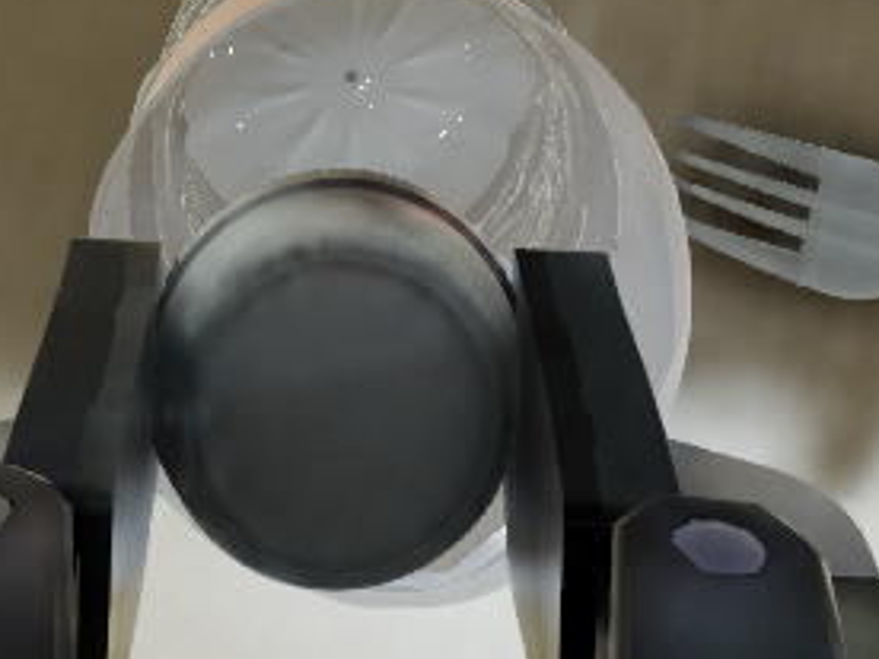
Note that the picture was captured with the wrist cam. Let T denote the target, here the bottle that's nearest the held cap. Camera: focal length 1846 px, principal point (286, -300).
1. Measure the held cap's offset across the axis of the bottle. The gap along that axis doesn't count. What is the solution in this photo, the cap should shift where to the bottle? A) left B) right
B
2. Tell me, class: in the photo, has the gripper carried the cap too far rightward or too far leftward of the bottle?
It has carried it too far leftward.
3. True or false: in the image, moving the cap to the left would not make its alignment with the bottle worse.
False
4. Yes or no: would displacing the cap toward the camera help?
No
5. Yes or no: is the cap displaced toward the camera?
Yes
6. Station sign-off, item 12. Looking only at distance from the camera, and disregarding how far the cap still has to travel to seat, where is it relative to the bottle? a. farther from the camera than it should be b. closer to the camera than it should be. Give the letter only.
b
